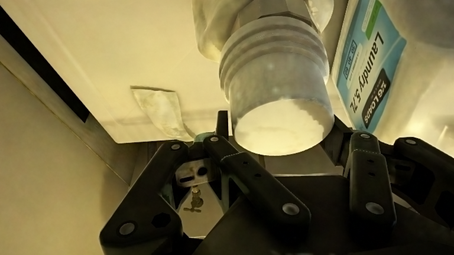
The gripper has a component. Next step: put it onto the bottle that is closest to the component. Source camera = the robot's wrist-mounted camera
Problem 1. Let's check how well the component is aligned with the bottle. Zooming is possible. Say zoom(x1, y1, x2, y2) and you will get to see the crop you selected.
zoom(200, 0, 420, 220)
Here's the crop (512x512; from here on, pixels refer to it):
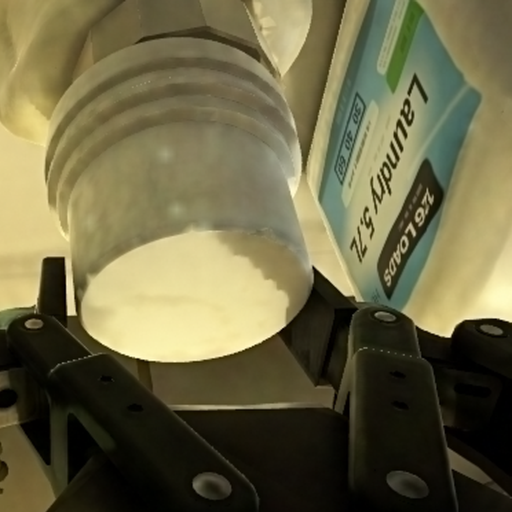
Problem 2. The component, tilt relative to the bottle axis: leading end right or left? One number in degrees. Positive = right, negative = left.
0.6
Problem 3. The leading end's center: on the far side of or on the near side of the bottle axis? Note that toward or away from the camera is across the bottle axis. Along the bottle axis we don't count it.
far side
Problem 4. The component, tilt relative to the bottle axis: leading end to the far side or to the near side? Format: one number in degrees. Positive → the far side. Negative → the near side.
0.5
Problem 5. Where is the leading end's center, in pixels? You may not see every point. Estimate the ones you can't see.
(163, 146)
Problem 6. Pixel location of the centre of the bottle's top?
(177, 128)
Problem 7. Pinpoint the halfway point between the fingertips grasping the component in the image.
(166, 278)
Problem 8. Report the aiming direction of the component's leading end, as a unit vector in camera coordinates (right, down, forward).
[-0.01, -0.80, 0.60]
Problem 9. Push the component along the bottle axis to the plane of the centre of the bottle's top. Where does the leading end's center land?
(162, 140)
